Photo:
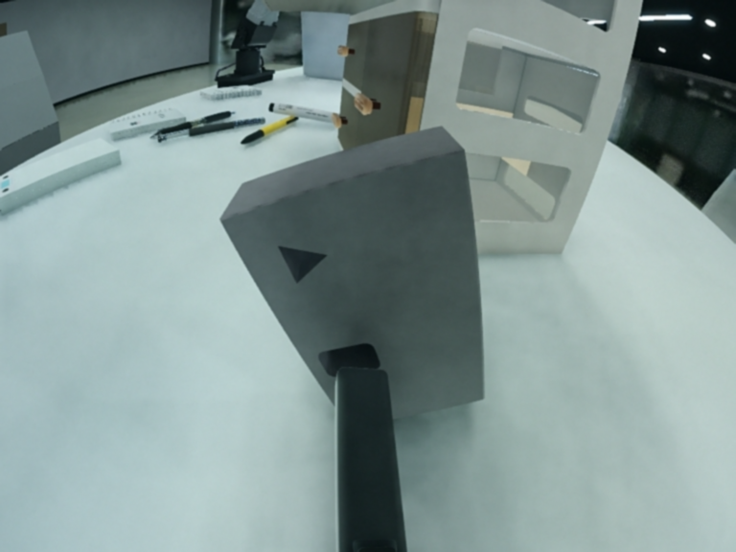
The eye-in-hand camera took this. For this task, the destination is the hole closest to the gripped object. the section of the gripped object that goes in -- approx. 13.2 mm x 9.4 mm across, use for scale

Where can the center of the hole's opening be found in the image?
(349, 361)

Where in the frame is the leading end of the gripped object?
(360, 375)

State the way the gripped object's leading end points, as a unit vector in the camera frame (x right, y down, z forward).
[-0.05, -0.60, 0.80]

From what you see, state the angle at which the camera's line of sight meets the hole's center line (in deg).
52°

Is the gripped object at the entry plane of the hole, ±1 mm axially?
No

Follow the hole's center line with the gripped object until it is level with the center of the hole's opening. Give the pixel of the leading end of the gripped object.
(360, 356)

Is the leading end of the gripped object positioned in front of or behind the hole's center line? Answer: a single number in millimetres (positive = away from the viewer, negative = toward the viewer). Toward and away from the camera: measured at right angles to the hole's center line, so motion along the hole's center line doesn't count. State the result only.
-2

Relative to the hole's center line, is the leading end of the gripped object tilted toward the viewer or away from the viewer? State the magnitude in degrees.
Away, 1°

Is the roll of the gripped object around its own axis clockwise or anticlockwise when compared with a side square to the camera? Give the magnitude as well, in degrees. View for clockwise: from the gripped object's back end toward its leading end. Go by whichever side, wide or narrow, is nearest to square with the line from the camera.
Clockwise, 8°

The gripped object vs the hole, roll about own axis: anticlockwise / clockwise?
Clockwise

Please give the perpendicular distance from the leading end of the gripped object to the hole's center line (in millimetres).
4 mm
